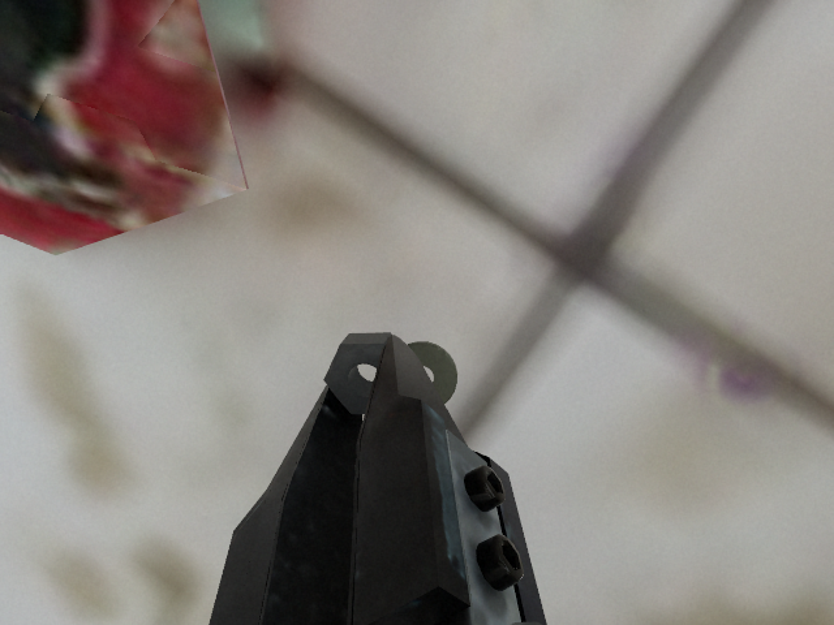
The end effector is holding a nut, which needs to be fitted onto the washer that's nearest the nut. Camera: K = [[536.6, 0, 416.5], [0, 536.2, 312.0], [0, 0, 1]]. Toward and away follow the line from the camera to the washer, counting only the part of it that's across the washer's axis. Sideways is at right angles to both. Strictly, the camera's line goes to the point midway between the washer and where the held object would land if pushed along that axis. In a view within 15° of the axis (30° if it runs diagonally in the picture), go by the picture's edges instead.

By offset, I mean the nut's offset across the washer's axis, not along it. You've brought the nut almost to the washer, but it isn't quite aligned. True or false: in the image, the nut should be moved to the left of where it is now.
False
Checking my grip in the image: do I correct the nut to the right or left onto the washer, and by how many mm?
Right, 10 mm
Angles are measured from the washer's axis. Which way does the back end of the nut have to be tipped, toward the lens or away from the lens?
Toward the lens
